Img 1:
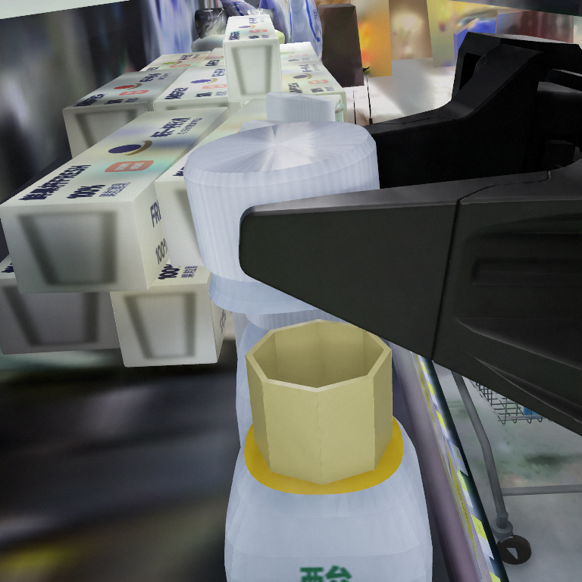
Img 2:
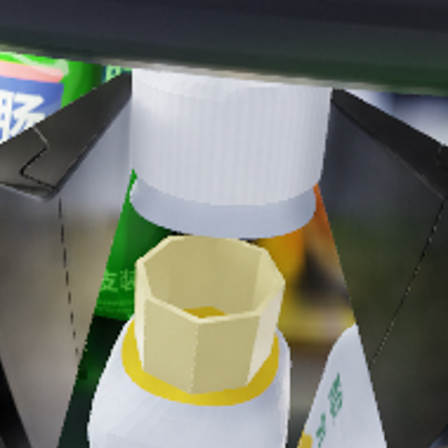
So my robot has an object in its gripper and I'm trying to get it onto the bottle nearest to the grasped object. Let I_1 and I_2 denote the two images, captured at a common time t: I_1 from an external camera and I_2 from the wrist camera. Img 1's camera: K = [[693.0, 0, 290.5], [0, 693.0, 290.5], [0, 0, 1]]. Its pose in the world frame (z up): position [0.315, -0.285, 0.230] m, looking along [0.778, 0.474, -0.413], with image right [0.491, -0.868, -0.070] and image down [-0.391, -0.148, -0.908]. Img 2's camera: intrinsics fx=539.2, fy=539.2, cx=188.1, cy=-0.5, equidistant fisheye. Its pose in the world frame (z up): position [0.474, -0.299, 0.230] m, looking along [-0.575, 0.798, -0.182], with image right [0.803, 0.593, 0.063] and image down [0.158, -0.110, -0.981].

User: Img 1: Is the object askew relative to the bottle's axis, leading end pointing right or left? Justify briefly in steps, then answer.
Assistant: Leading end at (296, 270)
20 mm back along its center line: (282, 176)
If it were straight, that would be at (289, 175)
The difference has a component of 7.3 px left
At about 5.19 px/mm, that's 7.3 / 5.19 = 1.4 mm
Its top leans asin(1.4 / 20) = 4° that way, so its leading end points right
Final answer: right

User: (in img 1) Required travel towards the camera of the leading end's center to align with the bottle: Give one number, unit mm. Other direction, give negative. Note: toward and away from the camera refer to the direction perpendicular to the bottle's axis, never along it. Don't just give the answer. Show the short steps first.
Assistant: Img 1: leading end at (296, 270), bottle at (317, 352)
Img 2: leading end at (224, 191), bottle at (210, 273)
Let g be the gap along the axis, d the offset away from img 1's camera, and s the offset to the right in img 1
s ≈ -3.4 mm
In img 1 it looks 16.8 mm out along the axis: 0.87 g + 0.49 d + 0.01 s = 16.8
In img 2 it looks 1.1 mm across the axis (right is positive): 1.0 d - 0.01 s = 1.1
Solving: g = 18.7 mm, d = 1.1 mm
Final answer: +1.1

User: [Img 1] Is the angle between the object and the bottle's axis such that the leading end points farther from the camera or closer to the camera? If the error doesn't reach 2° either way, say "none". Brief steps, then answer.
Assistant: If it were straight, the object would be seen about 67° from end-on
It's seen about 66° from end-on
Its top leans 67 - 66 = 1° closer to the camera, so its leading end points farther from the camera
Final answer: none
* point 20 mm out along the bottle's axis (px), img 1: (312, 266)
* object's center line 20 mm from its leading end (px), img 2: (231, 95)
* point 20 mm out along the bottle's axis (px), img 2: (218, 193)
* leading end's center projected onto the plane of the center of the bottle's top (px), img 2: (216, 264)
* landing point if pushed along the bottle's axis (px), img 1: (302, 350)
